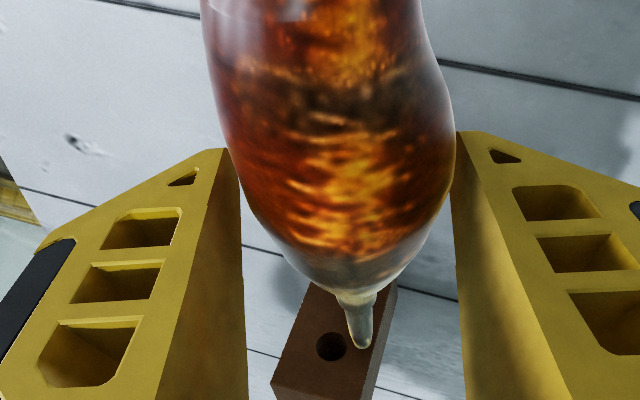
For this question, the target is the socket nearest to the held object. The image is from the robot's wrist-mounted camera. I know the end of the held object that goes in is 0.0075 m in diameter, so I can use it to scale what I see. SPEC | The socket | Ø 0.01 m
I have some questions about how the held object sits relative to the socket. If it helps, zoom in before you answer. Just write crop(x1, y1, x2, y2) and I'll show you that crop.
crop(290, 260, 430, 400)
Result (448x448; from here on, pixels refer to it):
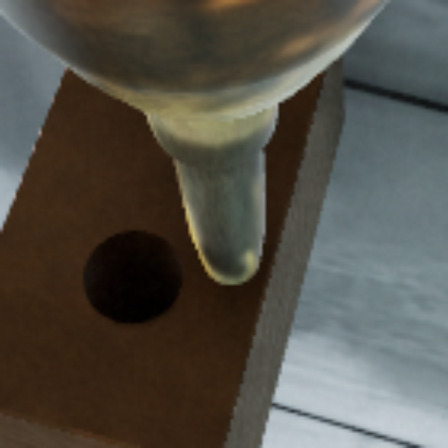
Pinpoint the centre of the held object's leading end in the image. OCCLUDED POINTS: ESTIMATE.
[232, 260]
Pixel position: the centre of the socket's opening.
[132, 276]
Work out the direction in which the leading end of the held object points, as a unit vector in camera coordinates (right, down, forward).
[0.13, 0.64, 0.76]
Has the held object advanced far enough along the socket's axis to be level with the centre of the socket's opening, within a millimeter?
yes
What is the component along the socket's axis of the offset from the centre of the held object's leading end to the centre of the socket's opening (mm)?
0.7
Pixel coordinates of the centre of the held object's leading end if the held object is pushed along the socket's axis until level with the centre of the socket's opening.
[232, 264]
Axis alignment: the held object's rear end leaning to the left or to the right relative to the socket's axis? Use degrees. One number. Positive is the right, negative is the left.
-1
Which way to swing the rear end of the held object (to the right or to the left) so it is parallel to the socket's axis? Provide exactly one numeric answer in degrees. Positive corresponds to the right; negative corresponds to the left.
1
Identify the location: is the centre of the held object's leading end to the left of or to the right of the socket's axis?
right
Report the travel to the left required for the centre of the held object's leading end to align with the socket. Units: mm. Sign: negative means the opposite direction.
10.0
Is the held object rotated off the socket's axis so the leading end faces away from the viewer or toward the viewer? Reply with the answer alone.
away
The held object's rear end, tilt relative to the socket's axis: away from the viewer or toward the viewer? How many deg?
4° toward
